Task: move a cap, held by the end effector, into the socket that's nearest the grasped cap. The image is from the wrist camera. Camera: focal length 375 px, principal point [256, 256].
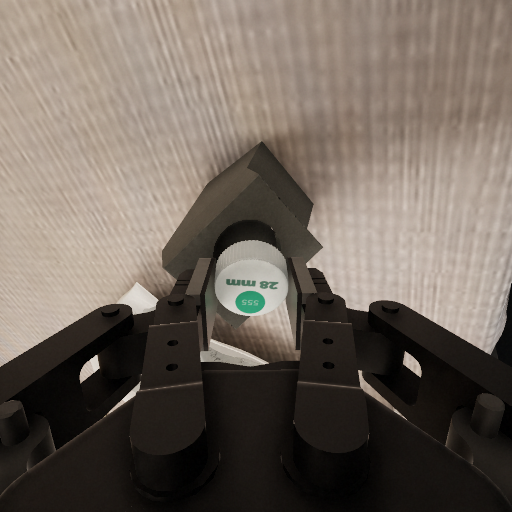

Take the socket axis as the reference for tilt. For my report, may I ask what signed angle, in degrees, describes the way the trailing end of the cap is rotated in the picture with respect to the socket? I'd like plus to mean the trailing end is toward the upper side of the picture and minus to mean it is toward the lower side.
-14.2°
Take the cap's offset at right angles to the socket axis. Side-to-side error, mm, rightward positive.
-1.8 mm
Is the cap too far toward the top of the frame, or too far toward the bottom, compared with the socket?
Too far toward the bottom
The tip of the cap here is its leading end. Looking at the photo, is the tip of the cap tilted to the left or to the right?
To the right.
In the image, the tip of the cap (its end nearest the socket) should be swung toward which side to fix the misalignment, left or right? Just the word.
left
